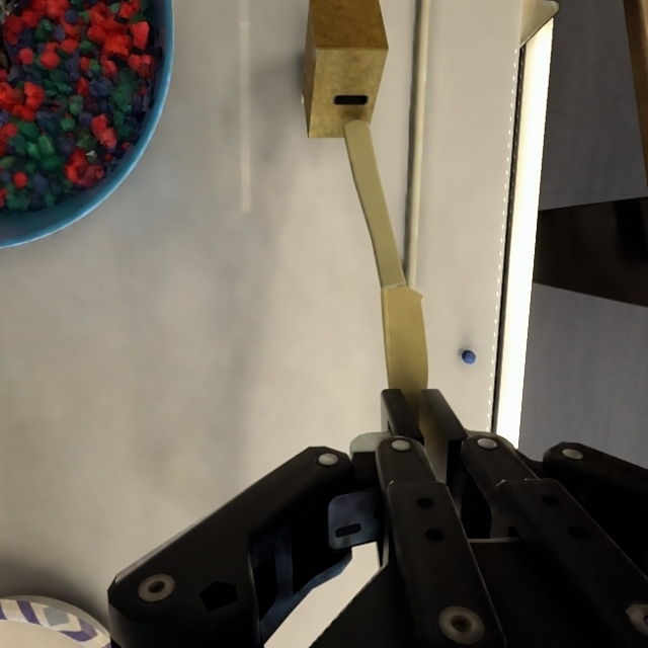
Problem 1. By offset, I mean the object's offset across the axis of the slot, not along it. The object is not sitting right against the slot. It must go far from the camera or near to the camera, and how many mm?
Near to the camera, by 10 mm.
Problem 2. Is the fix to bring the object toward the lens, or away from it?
Toward the lens, 10 mm.
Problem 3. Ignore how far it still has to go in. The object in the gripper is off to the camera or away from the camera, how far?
Away from the camera, 10 mm.
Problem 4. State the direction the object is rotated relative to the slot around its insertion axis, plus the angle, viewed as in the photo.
counterclockwise, 6°
